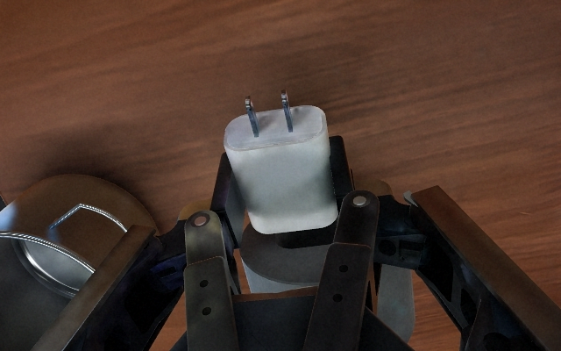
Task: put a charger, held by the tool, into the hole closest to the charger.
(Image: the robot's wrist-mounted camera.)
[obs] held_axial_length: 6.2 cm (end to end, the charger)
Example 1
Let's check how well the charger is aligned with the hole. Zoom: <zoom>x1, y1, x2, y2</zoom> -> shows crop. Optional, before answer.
<zoom>100, 10, 430, 340</zoom>
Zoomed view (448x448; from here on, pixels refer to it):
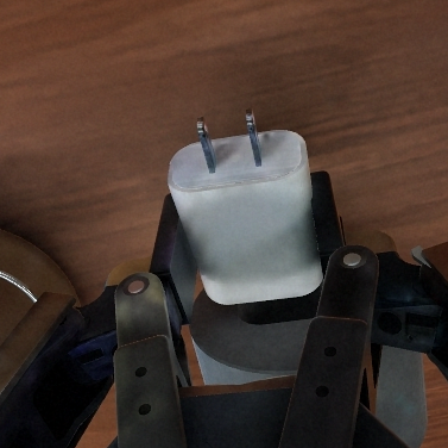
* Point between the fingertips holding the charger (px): (252, 205)
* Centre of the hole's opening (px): (299, 296)
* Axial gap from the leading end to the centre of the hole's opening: 12 mm
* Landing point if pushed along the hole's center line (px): (270, 303)
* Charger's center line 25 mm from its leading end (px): (250, 218)
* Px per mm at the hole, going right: 3.0
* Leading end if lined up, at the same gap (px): (293, 266)
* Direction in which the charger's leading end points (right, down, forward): [0.18, 0.72, 0.67]
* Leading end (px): (263, 273)
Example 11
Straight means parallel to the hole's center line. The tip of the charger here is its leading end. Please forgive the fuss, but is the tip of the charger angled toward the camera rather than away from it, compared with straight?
No
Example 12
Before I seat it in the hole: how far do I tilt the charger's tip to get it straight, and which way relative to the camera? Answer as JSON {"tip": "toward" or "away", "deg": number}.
{"tip": "toward", "deg": 17}
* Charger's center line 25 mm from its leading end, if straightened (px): (249, 204)
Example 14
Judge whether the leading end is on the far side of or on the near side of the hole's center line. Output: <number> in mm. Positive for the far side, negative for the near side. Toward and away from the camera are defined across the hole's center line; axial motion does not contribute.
-1
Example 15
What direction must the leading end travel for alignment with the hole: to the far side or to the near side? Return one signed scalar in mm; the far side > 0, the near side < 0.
1
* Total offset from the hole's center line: 10 mm
